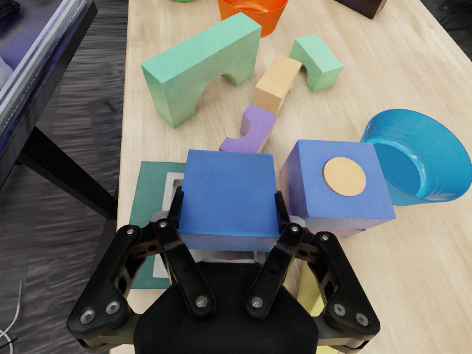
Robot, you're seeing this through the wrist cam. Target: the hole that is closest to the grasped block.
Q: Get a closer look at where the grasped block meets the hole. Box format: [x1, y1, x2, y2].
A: [100, 124, 330, 354]
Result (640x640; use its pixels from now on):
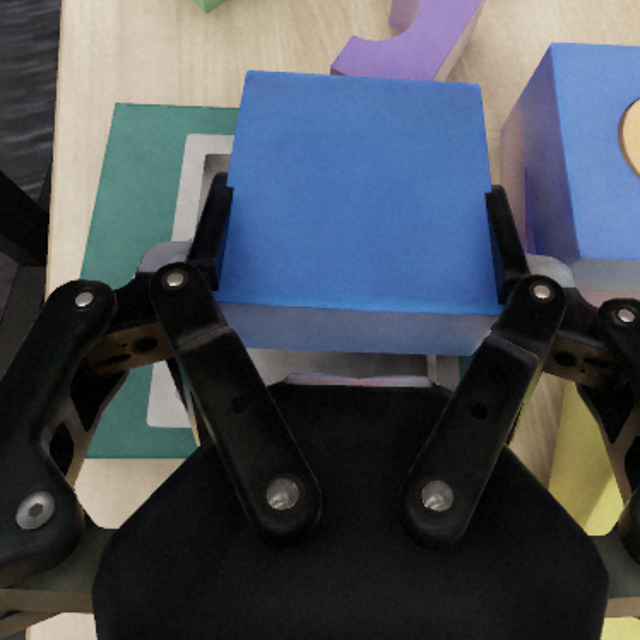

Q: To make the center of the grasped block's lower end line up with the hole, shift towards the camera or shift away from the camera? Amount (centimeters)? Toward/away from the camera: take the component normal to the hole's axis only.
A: Towards, 1.0 cm

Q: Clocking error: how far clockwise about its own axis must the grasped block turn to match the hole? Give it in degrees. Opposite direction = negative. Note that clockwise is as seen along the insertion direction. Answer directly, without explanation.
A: -1.0

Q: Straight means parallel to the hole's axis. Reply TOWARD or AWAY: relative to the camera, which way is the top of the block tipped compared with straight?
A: AWAY

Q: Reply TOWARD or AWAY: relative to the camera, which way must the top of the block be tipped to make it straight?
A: TOWARD

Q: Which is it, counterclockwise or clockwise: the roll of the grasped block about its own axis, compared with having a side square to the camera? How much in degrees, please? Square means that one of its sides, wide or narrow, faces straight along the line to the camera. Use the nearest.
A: Counterclockwise, 4.0°

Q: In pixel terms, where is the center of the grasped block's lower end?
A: (355, 237)

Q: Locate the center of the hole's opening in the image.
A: (313, 269)

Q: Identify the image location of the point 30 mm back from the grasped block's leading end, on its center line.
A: (360, 190)

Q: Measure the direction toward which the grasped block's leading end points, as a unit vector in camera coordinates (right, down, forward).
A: [-0.08, 0.57, 0.82]

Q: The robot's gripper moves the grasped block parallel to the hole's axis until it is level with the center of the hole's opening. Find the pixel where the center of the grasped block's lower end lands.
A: (354, 243)
